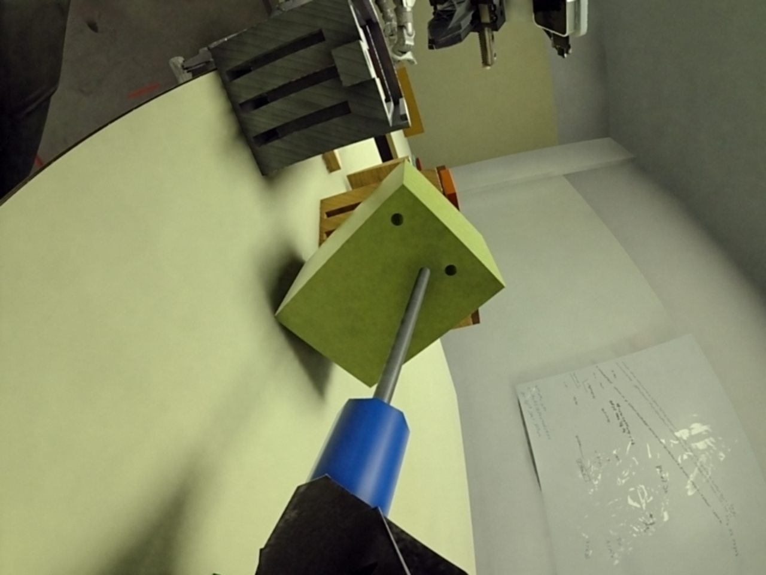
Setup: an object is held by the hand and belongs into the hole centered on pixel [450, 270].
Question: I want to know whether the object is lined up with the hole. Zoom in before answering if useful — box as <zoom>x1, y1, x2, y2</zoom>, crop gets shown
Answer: <zoom>370, 230, 490, 350</zoom>
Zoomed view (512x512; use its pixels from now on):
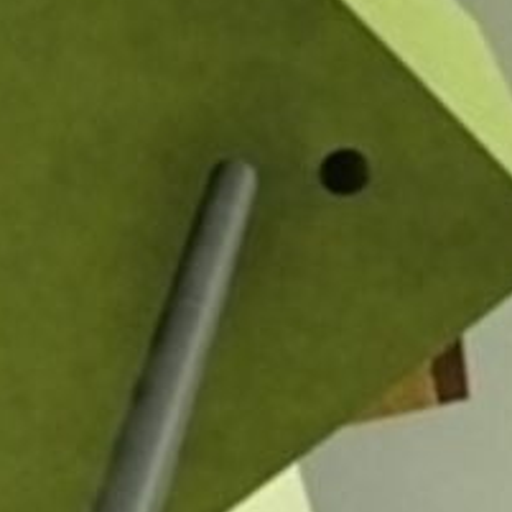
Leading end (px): [235, 172]
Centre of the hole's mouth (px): [345, 172]
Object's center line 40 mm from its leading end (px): [156, 411]
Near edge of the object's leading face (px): [232, 151]
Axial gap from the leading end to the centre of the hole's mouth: 2.7 mm
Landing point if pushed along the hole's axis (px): [234, 159]

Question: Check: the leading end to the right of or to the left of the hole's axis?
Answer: Left

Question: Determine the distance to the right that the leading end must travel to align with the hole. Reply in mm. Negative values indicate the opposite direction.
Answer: 10.2

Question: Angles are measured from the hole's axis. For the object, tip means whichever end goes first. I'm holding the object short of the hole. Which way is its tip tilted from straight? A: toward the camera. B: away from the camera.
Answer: B

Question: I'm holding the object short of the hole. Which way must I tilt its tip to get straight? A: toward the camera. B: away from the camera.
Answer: A

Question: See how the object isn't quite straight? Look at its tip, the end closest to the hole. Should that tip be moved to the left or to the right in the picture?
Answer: Left

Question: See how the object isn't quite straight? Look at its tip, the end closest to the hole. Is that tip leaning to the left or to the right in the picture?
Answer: Right

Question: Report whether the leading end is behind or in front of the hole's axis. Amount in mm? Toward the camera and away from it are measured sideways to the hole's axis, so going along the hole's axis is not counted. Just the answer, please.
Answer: In front, 3.1 mm

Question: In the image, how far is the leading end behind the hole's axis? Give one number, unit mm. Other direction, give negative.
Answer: -3.1
